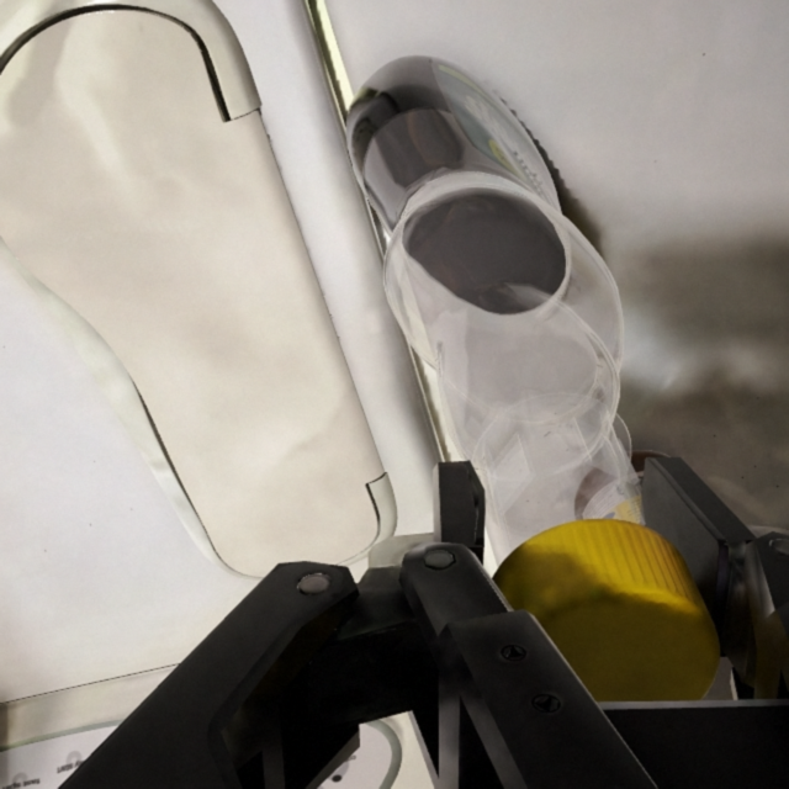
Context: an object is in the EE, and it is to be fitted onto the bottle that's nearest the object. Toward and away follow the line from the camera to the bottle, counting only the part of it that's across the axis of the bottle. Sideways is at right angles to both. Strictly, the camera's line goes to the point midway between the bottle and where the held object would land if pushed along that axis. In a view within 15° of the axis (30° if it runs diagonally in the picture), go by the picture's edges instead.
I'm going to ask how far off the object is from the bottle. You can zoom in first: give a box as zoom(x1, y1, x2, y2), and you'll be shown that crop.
zoom(350, 369, 770, 789)
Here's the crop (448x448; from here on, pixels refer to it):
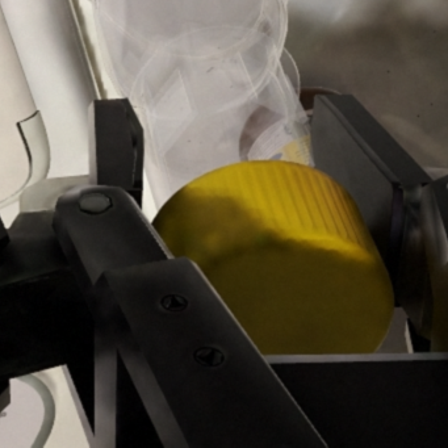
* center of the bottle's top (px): (235, 161)
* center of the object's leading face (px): (252, 244)
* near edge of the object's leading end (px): (225, 163)
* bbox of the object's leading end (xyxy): [144, 157, 362, 322]
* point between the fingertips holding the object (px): (219, 140)
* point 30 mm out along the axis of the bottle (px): (281, 294)
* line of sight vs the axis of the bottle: 44°
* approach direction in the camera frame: [-0.05, -0.54, 0.84]
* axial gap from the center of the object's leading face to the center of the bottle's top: 20 mm
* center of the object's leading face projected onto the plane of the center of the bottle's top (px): (225, 163)
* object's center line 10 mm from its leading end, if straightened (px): (268, 294)

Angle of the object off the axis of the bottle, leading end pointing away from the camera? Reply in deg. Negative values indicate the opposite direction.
4
